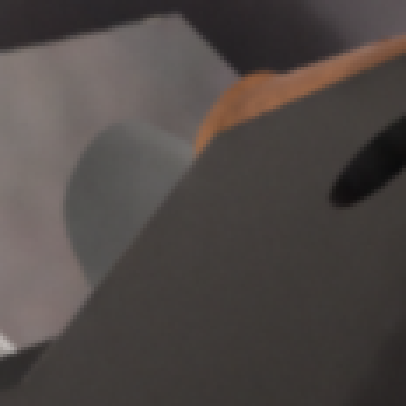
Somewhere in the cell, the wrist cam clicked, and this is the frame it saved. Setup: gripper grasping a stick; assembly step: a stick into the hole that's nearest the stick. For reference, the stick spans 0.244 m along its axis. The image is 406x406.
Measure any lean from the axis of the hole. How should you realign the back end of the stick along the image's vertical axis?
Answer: Tilt it up
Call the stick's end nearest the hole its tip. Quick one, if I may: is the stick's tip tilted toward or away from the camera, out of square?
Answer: Away
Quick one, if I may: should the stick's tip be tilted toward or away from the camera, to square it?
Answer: Toward
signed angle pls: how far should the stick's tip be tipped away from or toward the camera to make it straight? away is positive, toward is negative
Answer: -7°
